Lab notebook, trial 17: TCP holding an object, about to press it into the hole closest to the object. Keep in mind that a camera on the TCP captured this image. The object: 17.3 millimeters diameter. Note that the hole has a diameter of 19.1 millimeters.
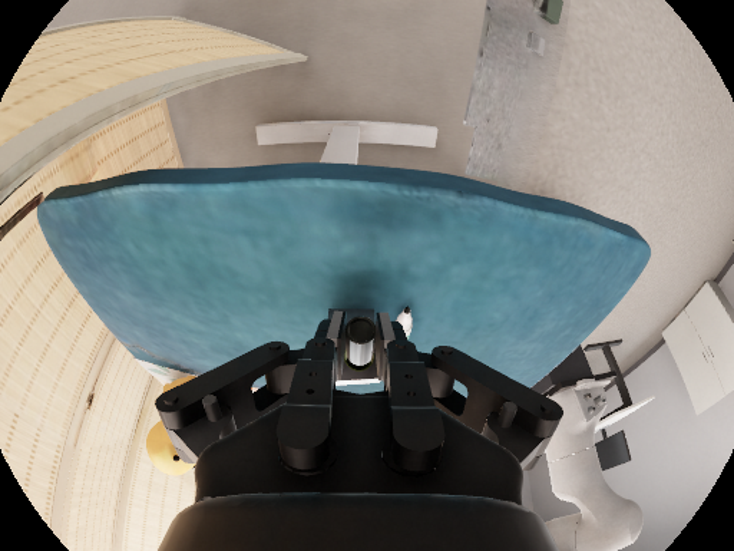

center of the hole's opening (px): (359, 356)
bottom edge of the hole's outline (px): (359, 370)
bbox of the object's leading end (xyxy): [346, 340, 373, 365]
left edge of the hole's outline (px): (345, 355)
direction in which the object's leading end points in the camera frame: [-0.04, 0.55, 0.83]

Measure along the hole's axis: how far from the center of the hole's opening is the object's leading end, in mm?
Unclear when looking along the axis: probably 0 to 19 mm. A look from the side would settle it.
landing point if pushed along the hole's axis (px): (359, 354)

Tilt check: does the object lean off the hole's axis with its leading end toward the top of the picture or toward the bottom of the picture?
down

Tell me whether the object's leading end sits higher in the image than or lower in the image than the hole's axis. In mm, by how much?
higher, 0.9 mm

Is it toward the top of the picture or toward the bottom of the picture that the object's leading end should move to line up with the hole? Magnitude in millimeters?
down, 0.9 mm
